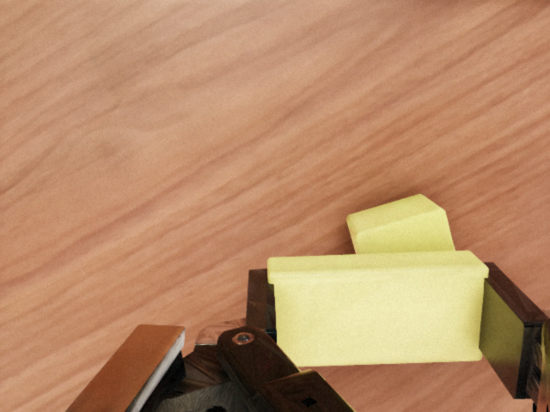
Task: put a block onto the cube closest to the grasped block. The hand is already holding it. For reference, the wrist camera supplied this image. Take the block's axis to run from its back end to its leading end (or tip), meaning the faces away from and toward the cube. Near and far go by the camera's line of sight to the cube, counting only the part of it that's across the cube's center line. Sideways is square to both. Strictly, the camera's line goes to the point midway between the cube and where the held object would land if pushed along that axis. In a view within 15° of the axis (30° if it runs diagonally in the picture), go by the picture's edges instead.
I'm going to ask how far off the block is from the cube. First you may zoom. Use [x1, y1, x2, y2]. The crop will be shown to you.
[210, 122, 500, 412]
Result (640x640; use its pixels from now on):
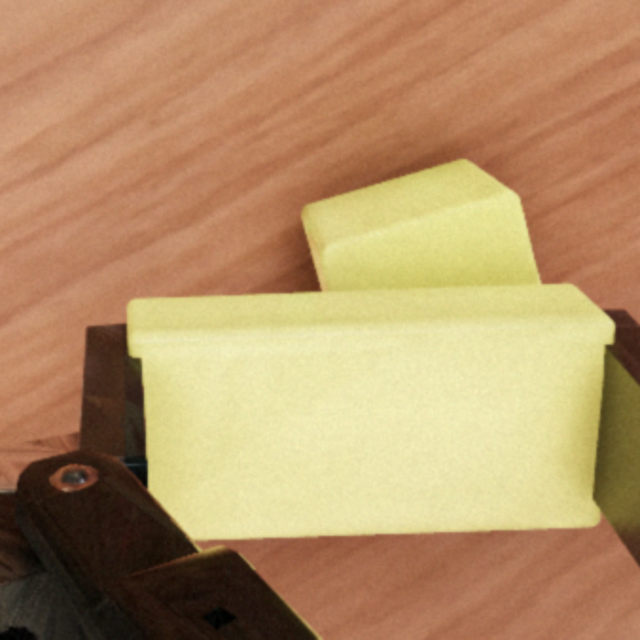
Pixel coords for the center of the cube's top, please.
[442, 314]
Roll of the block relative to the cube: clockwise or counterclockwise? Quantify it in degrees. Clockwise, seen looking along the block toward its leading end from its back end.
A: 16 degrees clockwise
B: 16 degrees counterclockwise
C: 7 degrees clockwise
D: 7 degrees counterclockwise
A
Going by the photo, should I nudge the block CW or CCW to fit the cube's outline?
Nudge it 16° CCW.
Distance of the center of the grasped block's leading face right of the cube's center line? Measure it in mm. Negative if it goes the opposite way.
-16
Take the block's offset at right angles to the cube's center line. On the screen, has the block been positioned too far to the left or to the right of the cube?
It has been positioned too far to the left.
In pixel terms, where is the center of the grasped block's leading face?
[349, 387]
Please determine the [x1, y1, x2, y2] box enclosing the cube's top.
[312, 186, 571, 437]
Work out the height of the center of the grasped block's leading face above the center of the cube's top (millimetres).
6 mm
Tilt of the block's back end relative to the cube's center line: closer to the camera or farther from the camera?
farther
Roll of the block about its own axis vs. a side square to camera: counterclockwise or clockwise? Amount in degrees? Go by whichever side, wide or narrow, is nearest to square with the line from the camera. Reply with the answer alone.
clockwise, 22 degrees
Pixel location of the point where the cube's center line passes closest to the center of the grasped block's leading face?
[452, 328]
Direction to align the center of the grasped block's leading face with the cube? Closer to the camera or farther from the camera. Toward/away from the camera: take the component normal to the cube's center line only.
closer
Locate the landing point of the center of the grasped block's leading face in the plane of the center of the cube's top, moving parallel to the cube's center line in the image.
[343, 371]
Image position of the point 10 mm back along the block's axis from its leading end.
[363, 419]
